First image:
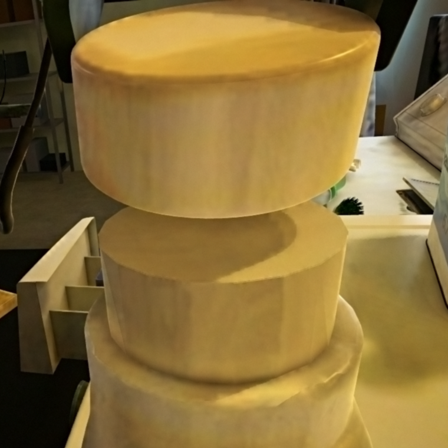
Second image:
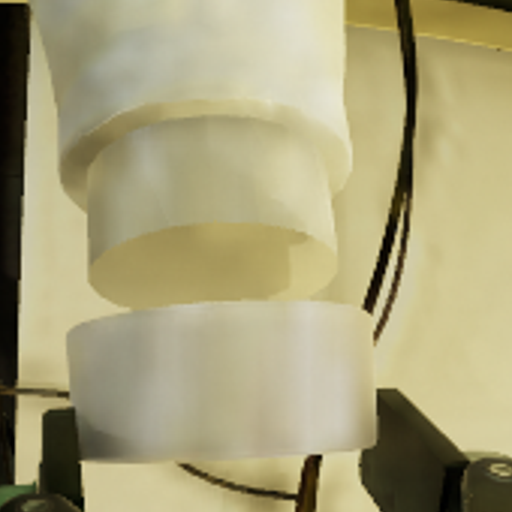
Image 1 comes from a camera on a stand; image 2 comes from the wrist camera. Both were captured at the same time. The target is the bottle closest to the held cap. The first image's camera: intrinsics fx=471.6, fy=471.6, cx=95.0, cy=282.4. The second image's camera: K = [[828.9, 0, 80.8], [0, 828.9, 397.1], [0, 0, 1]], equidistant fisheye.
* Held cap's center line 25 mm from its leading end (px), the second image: x=225, y=447
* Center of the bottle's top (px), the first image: x=216, y=225

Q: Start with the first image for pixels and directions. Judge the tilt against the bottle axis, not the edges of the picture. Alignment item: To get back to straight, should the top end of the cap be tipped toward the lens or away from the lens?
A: The top end should be tipped 11° away from the lens.

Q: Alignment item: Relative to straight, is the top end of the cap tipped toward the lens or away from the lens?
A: The top end is tipped 11° toward the lens.
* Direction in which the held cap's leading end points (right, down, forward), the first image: [0.11, 0.76, 0.64]
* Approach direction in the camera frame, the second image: [-0.01, -0.97, 0.24]
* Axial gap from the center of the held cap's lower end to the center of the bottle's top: 14.5 mm
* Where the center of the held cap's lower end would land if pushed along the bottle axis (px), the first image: x=208, y=209
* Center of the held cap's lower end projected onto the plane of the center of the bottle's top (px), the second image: x=214, y=256
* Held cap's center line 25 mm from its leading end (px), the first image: x=214, y=38
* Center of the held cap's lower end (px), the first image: x=209, y=151

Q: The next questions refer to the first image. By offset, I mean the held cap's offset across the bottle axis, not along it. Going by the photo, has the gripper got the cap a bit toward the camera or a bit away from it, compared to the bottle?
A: A bit away from the camera, 11.0 mm.
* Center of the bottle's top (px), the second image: x=214, y=276
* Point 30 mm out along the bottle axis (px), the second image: x=222, y=410
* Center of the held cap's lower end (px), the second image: x=218, y=322
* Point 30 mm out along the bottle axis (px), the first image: x=217, y=88
